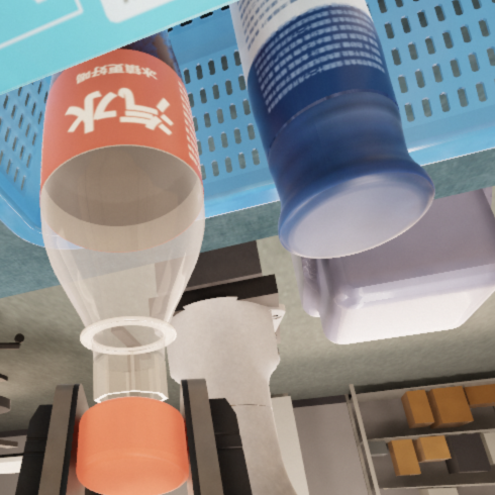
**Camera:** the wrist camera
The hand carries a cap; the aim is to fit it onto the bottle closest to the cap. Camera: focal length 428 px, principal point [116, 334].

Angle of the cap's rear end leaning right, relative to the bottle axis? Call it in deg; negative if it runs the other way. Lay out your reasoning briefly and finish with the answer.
Leading end at [131, 421]
10 mm back along its center line: [132, 455]
If it were straight, that would be at [133, 458]
The difference has a component of 0.8 px left
At about 3.7 px/mm, that's 0.8 / 3.7 = 0.2 mm
Its rear end leans asin(0.2 / 10) = 1° that way, so its leading end points right
Final answer: -1

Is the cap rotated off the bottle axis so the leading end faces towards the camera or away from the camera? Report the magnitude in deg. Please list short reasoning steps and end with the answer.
If it were straight, the cap would be seen about 80° from end-on
It's seen about 61° from end-on
Its rear end leans 80 - 61 = 19° towards the camera, so its leading end points away from the camera
Final answer: away, 19 degrees

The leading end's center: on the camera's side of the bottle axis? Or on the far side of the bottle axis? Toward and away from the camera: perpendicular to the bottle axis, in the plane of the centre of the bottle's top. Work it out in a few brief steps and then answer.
Leading end at [131, 421], bottle at [131, 399]
Gap along the axis ≈ 9.9 mm
Pushed straight on, it lands at [129, 387]
Its miss has a component of 11.7 px towards the camera
Scale that way ≈ 0.78 px/mm
Offset = 11.7 / 0.78 = 15.0 mm
Final answer: camera's side
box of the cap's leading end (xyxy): [80, 393, 183, 445]
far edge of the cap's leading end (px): [132, 445]
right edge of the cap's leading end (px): [183, 420]
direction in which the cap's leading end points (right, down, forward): [0.00, -0.76, 0.65]
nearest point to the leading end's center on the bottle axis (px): [132, 430]
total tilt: 19 degrees
